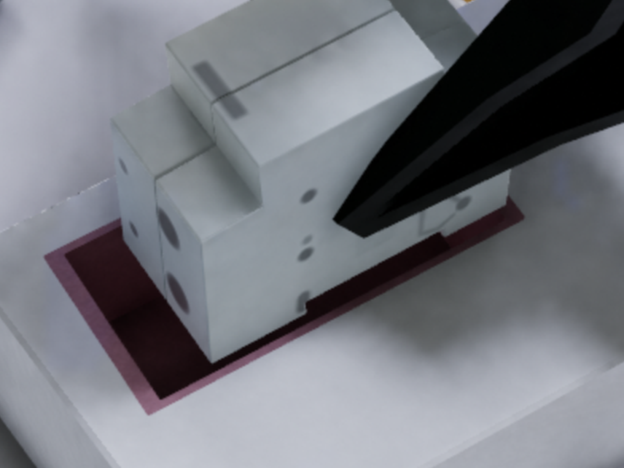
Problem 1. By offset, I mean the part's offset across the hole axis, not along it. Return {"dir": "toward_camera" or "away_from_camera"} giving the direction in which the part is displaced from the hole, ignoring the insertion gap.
{"dir": "away_from_camera"}
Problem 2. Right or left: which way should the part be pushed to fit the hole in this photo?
It should be pushed to the left.
